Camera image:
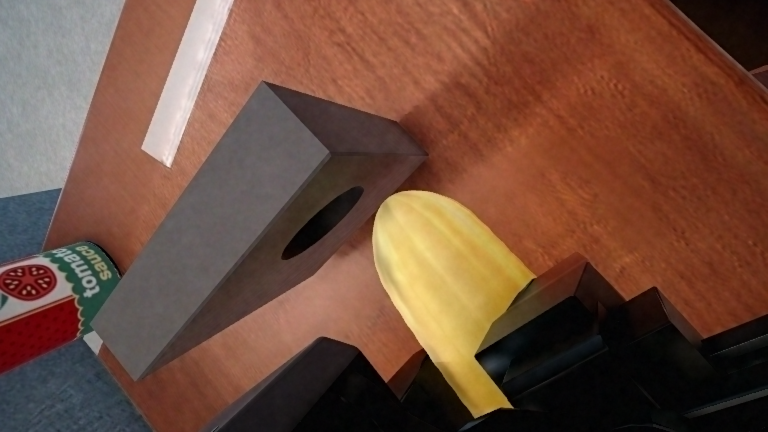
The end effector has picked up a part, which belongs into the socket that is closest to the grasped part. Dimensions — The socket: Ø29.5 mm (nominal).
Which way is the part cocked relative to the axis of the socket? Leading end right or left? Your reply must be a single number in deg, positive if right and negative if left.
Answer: 3

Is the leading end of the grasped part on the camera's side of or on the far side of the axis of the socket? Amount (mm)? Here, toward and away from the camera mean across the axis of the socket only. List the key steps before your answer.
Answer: Leading end at (386, 199), socket at (324, 223)
Gap along the axis ≈ 9.1 mm
Pushed straight in, it lands at (361, 172)
Its miss has a component of 12.5 px towards the camera
Scale that way ≈ 0.85 px/mm
Offset = 12.5 / 0.85 = 14.7 mm
Final answer: 14.7 mm to the camera's side

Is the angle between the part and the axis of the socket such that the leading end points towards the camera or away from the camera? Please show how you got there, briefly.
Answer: If it were straight, the part would be seen about 82° from end-on
It's seen about 80° from end-on
Its rear end leans 82 - 80 = 2° towards the camera, so its leading end points away from the camera
Final answer: Away

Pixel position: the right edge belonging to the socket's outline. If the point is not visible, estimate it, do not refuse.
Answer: (364, 186)

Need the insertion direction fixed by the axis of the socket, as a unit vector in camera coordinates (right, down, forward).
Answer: [-0.68, -0.72, 0.11]

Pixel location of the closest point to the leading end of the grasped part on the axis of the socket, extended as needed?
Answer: (346, 247)
